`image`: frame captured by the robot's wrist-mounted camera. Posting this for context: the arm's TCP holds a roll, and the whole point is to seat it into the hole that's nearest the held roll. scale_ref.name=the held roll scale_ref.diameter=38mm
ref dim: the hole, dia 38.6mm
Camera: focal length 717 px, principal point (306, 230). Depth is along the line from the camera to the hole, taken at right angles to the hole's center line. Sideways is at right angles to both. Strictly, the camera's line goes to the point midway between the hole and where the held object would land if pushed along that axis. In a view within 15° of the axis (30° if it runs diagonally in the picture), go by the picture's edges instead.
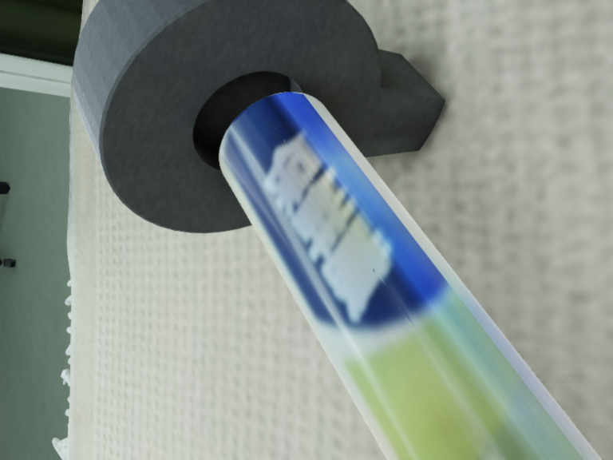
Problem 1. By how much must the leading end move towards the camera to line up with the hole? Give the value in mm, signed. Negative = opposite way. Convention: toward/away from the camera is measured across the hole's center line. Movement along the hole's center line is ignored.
3
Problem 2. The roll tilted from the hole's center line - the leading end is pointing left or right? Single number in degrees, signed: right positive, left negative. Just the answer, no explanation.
0.1
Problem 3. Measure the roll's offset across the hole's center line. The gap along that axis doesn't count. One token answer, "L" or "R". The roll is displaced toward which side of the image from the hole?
R
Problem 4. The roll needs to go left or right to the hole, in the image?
Left
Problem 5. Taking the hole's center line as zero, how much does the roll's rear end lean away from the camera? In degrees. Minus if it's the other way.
-0.7
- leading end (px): (274, 140)
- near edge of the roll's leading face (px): (248, 102)
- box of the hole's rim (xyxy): [192, 71, 305, 171]
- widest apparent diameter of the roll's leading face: 121 px
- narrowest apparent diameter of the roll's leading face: 85 px
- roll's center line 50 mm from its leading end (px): (348, 250)
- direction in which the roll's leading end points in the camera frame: [-0.43, -0.67, 0.61]
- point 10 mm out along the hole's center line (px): (263, 143)
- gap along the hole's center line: 9 mm
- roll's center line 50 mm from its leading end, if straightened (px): (349, 251)
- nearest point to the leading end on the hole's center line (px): (261, 140)
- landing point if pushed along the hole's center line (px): (262, 124)
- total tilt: 0.7°
